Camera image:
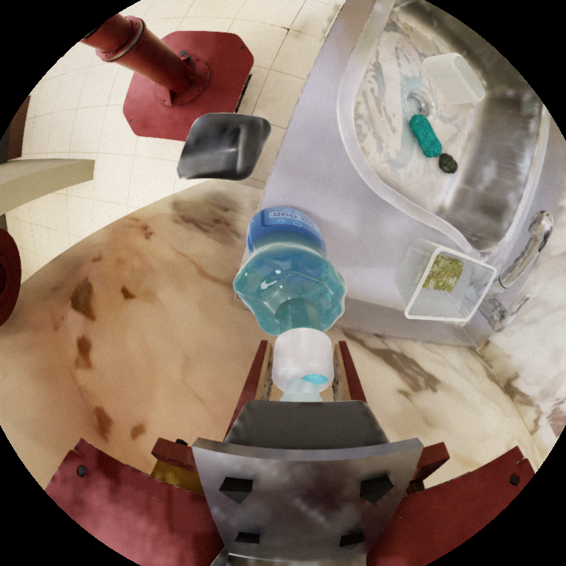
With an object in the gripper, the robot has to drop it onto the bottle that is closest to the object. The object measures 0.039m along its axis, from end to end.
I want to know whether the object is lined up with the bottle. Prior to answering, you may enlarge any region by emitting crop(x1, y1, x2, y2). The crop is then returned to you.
crop(250, 300, 360, 410)
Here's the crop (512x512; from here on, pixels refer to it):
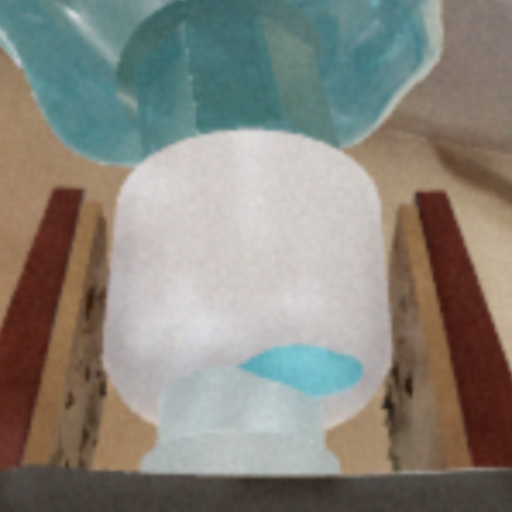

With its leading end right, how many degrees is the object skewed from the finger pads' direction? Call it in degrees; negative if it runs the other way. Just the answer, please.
0

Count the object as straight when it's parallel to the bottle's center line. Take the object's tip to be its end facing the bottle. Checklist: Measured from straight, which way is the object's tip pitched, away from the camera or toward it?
The tip is pitched 3° toward the camera.

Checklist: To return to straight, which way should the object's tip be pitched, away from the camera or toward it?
The tip should be pitched 3° away from the camera.

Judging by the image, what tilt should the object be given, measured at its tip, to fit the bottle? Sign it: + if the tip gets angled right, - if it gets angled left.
-8°

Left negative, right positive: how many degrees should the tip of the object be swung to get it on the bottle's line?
-8°
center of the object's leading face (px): [248, 217]
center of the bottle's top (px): [243, 195]
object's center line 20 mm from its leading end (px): [247, 364]
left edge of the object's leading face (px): [118, 224]
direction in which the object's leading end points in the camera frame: [0.06, -0.59, 0.81]
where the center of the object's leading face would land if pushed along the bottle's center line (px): [244, 192]
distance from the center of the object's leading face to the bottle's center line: 0.5 mm
